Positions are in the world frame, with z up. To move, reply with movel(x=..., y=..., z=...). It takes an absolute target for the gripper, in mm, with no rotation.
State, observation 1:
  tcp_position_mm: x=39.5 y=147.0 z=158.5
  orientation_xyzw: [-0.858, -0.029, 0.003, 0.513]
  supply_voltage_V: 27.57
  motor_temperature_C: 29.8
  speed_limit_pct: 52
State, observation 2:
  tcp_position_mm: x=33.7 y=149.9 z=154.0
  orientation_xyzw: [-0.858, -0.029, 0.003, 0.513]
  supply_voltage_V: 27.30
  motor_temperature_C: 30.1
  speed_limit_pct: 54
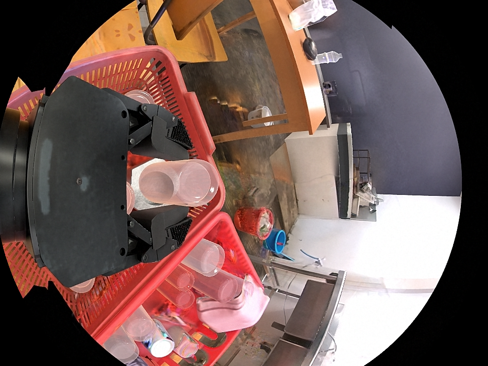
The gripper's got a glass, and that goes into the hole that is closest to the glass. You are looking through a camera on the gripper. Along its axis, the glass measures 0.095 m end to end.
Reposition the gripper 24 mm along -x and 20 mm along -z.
movel(x=9.7, y=149.9, z=134.0)

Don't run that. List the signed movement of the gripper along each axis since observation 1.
x=-5.8 y=2.9 z=-4.5
